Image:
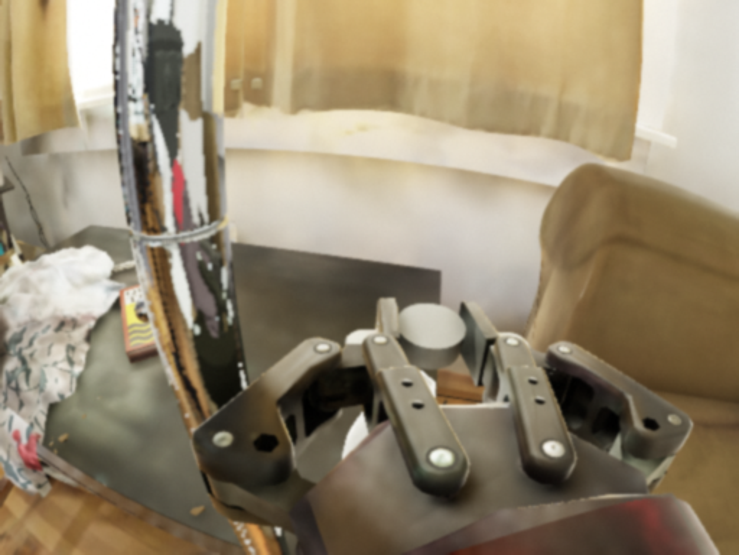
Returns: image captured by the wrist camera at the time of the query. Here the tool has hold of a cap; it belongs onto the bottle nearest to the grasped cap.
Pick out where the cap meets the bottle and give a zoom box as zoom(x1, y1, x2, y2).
zoom(350, 300, 500, 450)
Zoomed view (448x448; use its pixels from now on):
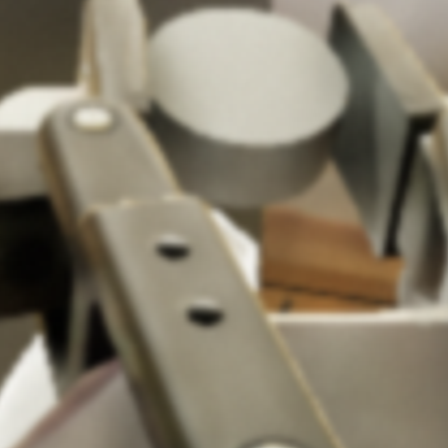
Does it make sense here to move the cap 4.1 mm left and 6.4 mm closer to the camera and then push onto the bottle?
Not yet. Tilt the cap's top 4 degrees farther from the camera, pivoting on its leading end. Then make that move, and push it straight on.
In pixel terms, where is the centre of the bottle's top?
x=182, y=256
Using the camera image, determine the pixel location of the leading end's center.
x=233, y=134
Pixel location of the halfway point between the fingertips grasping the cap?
x=230, y=56
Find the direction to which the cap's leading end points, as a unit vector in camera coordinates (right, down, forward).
[-0.04, 0.84, 0.55]
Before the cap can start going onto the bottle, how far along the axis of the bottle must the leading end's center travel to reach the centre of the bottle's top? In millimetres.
20.3 mm
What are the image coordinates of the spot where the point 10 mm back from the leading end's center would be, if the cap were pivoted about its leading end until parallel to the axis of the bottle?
x=244, y=79
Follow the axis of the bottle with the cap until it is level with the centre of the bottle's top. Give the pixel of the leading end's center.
x=213, y=233
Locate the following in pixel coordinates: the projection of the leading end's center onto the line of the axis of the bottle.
x=201, y=156
